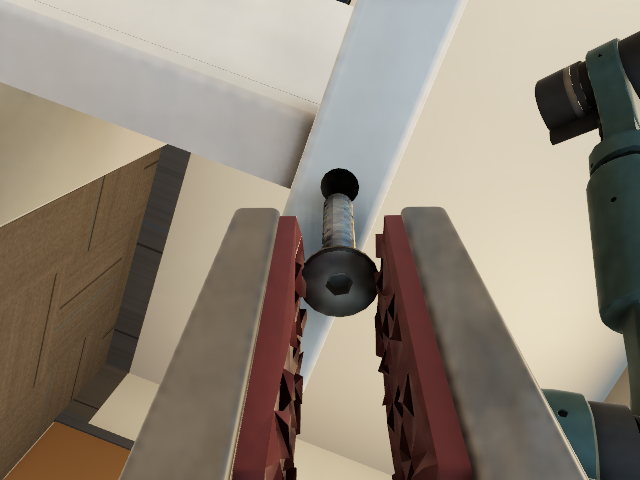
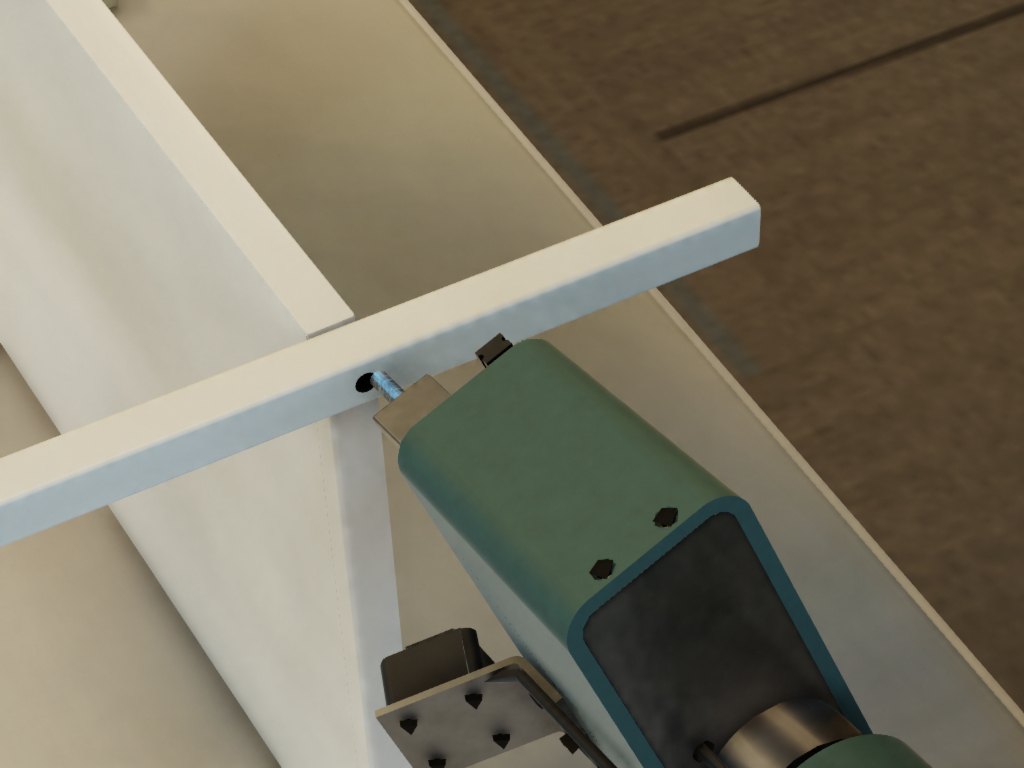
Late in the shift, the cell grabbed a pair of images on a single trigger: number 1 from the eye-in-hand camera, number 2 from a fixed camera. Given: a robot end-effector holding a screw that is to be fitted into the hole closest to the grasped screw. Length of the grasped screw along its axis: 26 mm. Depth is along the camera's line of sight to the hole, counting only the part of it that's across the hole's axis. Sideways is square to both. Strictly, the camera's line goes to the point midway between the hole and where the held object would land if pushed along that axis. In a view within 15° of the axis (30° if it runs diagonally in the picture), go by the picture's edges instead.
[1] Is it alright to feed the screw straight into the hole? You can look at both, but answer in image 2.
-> No. Tilt the screw's rear end 5° left and 7° away from the camera, pivoting on its leading end. Shift the screw 0.3 cm left. Then push it straight in.
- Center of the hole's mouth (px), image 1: (339, 187)
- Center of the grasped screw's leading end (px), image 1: (337, 205)
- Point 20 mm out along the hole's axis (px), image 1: (321, 230)
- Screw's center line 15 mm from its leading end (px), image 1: (338, 245)
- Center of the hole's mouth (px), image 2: (366, 382)
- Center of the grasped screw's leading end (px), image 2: (377, 377)
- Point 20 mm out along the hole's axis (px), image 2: (403, 429)
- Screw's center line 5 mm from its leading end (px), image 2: (386, 386)
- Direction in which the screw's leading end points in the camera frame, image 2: [-0.51, -0.47, 0.72]
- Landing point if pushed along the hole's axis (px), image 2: (376, 376)
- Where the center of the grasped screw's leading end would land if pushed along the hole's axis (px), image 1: (338, 204)
